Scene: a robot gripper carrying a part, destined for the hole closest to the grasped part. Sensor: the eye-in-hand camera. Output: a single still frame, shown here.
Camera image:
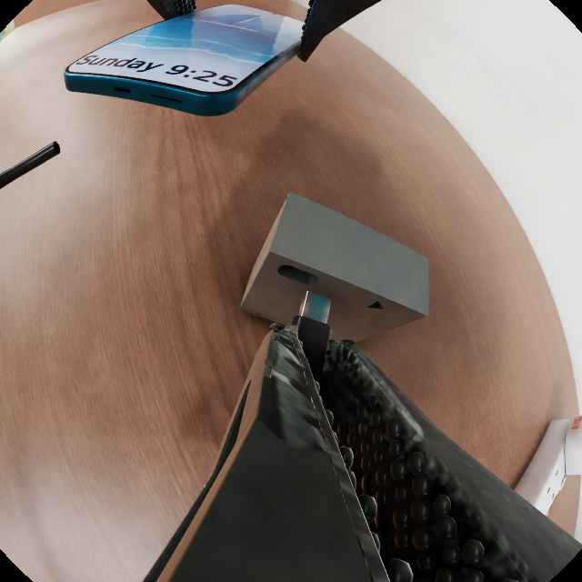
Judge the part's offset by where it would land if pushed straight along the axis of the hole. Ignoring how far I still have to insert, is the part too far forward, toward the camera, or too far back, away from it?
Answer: It's too far back.
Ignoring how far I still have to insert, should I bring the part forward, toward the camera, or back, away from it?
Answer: I should bring it forward.
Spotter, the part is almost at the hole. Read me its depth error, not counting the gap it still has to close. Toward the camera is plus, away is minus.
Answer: -3 mm
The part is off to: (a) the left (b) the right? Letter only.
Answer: b
